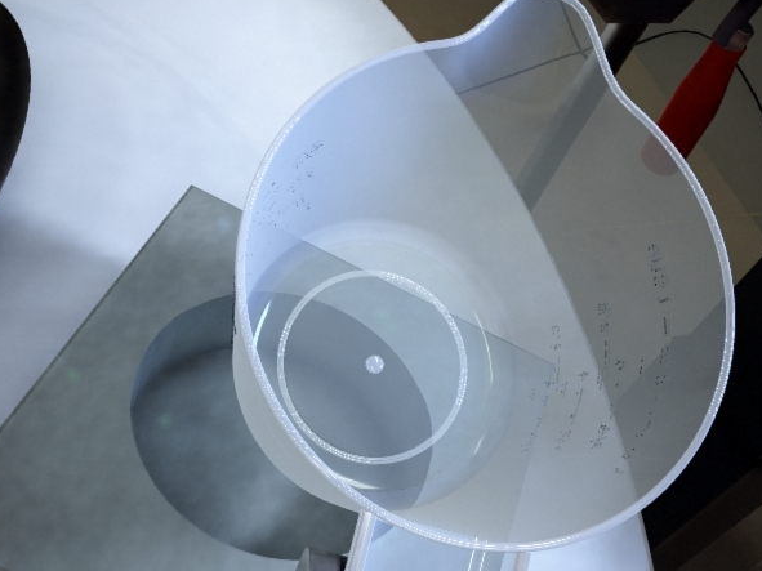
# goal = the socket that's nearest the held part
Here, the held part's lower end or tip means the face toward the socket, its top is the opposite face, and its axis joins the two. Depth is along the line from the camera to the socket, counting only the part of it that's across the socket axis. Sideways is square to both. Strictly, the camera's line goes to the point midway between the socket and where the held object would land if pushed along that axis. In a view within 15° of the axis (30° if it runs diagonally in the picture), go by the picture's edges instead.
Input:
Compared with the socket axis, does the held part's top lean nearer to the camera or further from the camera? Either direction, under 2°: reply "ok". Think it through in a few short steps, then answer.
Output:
Lower end at (373, 365)
50 mm back along its center line: (434, 323)
If it were straight, that would be at (449, 227)
The difference has a component of 74.5 px nearer to the camera
At about 3.56 px/mm, that's 74.5 / 3.56 = 20.9 mm
Its top leans asin(20.9 / 50) = 25° that way, so its lower end points further from the camera
Answer: Nearer
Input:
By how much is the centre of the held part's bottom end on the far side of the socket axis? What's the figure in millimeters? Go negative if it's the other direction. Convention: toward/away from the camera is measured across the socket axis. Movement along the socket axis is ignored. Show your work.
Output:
Lower end at (373, 365), socket at (287, 412)
Gap along the axis ≈ 16.4 mm
Pushed straight in, it lands at (353, 401)
Its miss has a component of 39.3 px further from the camera
Scale that way ≈ 3.34 px/mm
Offset = 39.3 / 3.34 = 11.8 mm
Answer: 11.8
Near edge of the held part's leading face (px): (308, 480)
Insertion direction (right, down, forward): [-0.31, 0.63, 0.71]
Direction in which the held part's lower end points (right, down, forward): [-0.23, 0.26, 0.94]
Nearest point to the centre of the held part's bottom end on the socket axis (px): (305, 374)
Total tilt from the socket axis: 26°
